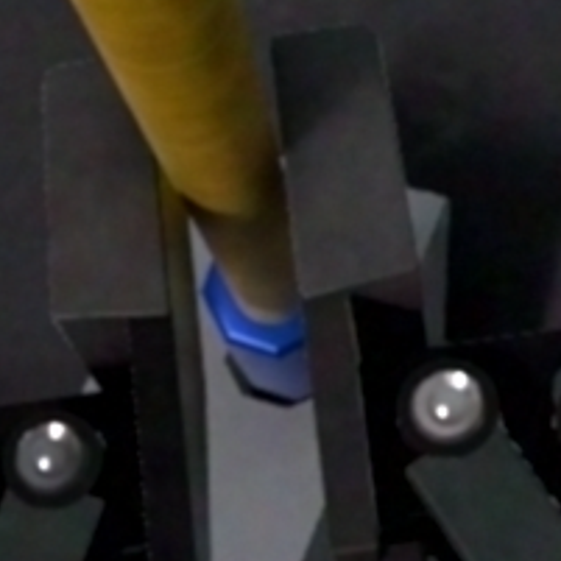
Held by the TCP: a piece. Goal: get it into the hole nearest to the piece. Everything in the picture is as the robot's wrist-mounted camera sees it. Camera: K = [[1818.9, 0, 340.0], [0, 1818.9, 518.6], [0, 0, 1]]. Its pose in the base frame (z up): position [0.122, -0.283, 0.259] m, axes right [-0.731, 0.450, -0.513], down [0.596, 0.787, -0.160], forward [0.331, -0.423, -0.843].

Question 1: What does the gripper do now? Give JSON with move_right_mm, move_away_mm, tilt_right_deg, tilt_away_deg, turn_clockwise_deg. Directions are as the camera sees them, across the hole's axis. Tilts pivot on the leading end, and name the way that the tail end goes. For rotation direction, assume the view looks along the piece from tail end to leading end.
{"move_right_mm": -1.3, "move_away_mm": 8.0, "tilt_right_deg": 2, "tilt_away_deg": 25, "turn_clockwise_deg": 0}

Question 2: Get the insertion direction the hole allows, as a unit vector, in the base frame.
[0.55, 0.00, -0.84]

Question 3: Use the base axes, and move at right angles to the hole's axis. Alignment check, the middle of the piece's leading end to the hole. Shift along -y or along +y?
-y

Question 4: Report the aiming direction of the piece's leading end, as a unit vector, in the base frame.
[0.33, -0.38, -0.86]

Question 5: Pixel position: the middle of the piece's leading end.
(294, 340)

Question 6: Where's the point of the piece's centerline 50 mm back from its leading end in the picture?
(266, 270)

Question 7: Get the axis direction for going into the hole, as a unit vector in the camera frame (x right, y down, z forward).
[0.03, 0.46, 0.89]

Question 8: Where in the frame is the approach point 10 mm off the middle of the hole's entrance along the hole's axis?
(280, 313)

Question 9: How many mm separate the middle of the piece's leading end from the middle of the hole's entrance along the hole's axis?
15.8 mm

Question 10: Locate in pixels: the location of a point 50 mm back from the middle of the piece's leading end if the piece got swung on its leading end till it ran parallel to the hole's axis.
(268, 63)

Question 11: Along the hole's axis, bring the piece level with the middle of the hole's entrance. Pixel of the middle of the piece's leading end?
(300, 406)
